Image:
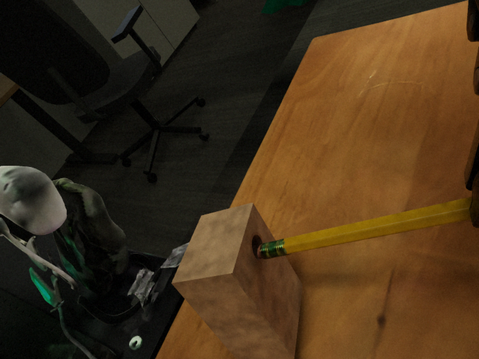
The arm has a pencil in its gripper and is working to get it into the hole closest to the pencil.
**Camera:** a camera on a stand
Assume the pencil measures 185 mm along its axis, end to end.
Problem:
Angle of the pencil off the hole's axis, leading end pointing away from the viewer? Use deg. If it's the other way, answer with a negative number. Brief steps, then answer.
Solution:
If it were straight, the pencil would be seen about 64° from end-on
It's seen about 51° from end-on
Its rear end leans 64 - 51 = 13° toward the viewer, so its leading end points away from the viewer
=> 13
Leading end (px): (259, 252)
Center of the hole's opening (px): (257, 247)
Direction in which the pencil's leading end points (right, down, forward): [-0.72, 0.28, 0.63]
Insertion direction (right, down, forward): [-0.86, 0.25, 0.44]
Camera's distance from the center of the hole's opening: 20.2 cm

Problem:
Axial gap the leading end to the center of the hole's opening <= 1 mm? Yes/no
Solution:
Yes
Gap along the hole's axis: 0.7 mm
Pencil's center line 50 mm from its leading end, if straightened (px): (354, 234)
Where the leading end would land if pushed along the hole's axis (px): (258, 252)
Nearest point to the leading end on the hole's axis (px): (259, 247)
